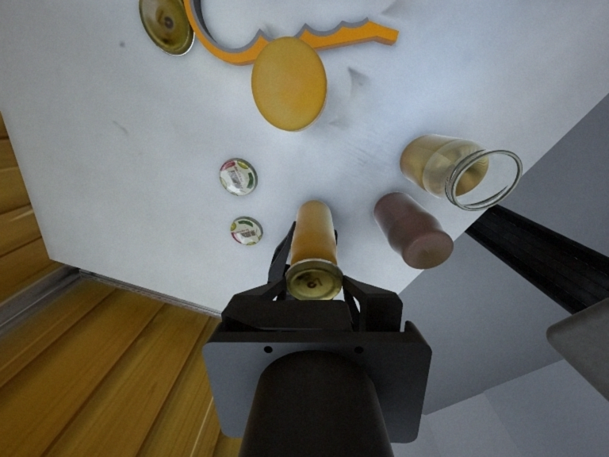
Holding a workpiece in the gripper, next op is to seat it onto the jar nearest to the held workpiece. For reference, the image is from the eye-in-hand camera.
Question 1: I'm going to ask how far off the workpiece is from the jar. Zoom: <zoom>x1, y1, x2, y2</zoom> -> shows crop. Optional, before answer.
<zoom>290, 220, 390, 320</zoom>
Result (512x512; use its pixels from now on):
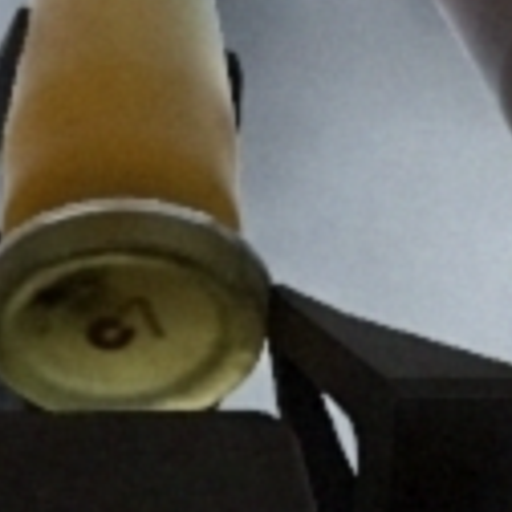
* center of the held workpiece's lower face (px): (122, 302)
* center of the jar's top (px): (120, 257)
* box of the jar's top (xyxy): [8, 167, 234, 337]
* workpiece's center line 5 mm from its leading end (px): (123, 322)
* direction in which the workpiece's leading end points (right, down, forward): [0.03, -0.57, 0.82]
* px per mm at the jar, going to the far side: 3.6
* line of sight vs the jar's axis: 43°
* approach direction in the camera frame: [0.05, -0.50, 0.86]
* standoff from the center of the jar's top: 0.0153 m
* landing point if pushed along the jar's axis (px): (123, 248)
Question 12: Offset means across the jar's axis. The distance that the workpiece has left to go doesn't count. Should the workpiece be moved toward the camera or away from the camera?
away from the camera
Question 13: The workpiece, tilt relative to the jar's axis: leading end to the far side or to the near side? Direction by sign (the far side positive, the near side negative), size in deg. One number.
-4
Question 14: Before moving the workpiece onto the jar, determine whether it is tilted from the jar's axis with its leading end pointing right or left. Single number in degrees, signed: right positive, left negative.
-1
